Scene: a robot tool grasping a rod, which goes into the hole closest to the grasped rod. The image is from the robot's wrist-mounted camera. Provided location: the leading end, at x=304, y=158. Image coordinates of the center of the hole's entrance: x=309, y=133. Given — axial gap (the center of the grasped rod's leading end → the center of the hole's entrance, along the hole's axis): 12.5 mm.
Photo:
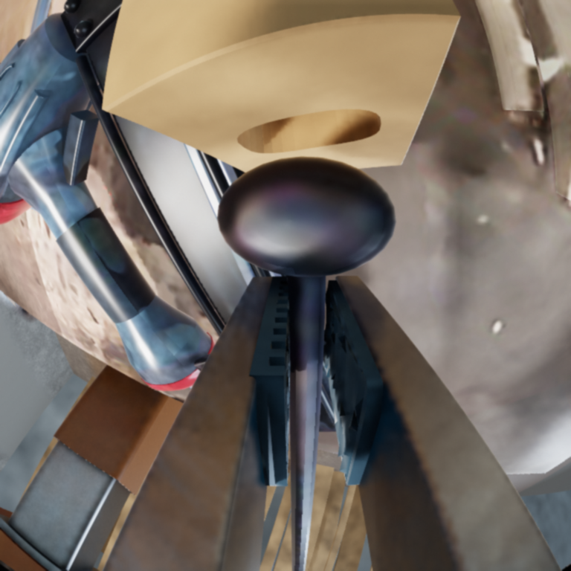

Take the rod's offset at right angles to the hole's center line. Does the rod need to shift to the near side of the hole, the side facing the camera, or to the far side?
far
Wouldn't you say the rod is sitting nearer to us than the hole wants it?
Yes
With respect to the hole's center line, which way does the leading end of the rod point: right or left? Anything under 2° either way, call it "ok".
Right
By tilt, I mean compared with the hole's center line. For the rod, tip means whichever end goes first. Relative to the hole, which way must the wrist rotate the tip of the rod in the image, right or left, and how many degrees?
Left, 6 degrees
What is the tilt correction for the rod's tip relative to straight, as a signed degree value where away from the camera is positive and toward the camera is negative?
+9°
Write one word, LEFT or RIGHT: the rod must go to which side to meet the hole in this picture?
RIGHT
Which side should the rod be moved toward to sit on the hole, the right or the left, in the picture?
right
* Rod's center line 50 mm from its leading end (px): x=304, y=361
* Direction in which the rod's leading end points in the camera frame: [-0.02, -0.96, -0.29]
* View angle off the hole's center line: 68°
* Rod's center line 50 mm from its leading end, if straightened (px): x=324, y=376
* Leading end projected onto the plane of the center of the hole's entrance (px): x=297, y=109
